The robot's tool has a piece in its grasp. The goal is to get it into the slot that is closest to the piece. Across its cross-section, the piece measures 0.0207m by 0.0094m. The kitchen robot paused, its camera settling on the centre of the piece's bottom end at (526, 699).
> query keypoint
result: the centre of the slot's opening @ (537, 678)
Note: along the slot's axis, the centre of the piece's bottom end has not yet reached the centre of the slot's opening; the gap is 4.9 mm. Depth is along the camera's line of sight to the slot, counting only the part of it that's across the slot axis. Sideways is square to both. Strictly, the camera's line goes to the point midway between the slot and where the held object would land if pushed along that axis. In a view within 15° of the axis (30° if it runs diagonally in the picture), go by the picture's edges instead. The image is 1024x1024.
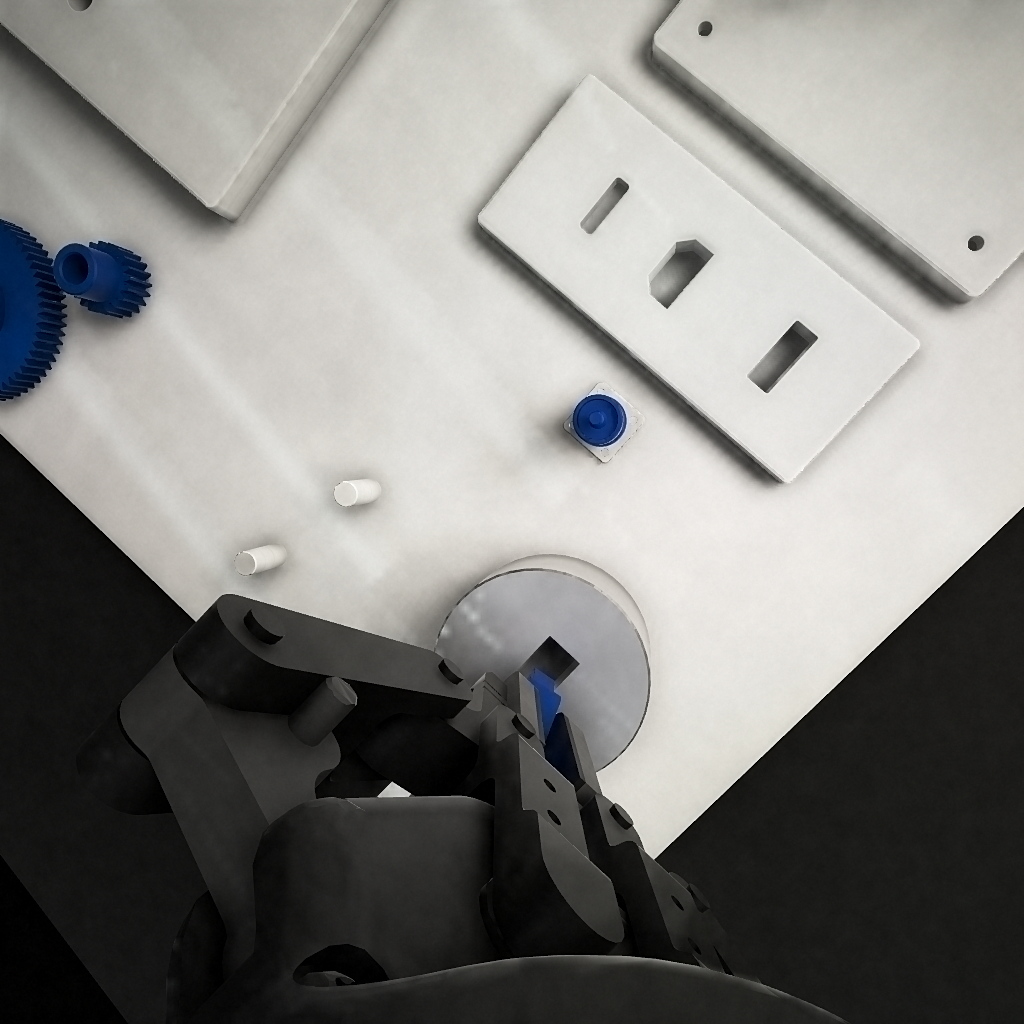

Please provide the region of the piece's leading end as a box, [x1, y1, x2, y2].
[497, 667, 555, 731]
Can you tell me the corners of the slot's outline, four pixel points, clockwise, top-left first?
(549, 635), (580, 663), (525, 720), (496, 692)
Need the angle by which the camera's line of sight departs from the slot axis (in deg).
20°
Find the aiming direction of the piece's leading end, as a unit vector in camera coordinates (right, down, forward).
[0.10, -0.20, 0.97]
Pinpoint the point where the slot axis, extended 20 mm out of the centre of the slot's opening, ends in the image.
(525, 703)
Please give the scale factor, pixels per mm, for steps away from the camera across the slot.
3.5
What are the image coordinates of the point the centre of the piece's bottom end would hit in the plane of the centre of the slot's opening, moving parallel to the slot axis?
(529, 693)
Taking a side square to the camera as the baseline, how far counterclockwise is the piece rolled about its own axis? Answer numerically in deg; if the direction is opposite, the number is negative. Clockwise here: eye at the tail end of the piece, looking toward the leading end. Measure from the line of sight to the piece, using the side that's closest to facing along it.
-24
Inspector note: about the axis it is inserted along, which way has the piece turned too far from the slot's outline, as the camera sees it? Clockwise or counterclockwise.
counterclockwise
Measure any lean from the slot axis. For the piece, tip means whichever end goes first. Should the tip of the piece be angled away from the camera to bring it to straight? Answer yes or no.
yes
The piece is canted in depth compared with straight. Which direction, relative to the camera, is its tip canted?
Toward the camera
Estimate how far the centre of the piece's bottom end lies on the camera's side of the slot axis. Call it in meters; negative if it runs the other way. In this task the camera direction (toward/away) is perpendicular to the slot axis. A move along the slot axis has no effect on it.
-0.0050
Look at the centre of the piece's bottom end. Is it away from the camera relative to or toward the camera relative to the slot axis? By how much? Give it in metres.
away, 0.0050 m
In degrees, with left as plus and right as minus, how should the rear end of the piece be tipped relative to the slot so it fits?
+7°
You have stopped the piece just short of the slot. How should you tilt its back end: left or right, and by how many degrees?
Left, 7°
